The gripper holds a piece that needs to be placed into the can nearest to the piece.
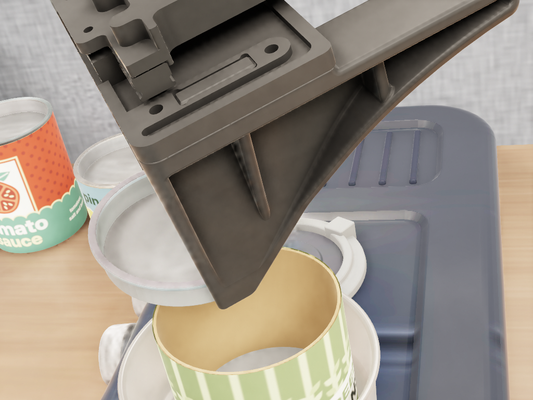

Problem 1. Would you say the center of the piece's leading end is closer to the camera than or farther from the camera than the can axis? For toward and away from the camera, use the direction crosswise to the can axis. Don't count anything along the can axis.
farther
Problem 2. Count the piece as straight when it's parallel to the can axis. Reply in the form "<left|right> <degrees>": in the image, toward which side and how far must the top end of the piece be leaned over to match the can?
left 5
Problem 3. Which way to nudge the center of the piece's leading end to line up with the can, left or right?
right
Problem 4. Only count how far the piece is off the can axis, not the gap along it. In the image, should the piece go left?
No
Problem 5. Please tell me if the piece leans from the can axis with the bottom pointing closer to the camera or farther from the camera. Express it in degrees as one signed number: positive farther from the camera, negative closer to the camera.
7
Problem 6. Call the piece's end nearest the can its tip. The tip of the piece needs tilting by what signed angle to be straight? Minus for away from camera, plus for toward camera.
+7°
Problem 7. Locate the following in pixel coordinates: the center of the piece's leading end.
[190, 242]
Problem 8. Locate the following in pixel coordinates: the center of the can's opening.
[246, 304]
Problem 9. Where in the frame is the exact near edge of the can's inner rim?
[264, 367]
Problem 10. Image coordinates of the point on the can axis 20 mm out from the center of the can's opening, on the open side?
[234, 256]
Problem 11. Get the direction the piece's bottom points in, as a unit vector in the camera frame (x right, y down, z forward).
[0.06, 0.77, 0.64]
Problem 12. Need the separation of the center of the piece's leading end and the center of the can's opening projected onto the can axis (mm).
17 mm
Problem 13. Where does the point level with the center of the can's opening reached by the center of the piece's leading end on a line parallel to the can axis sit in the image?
[200, 282]
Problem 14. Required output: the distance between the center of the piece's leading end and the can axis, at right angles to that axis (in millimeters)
22 mm
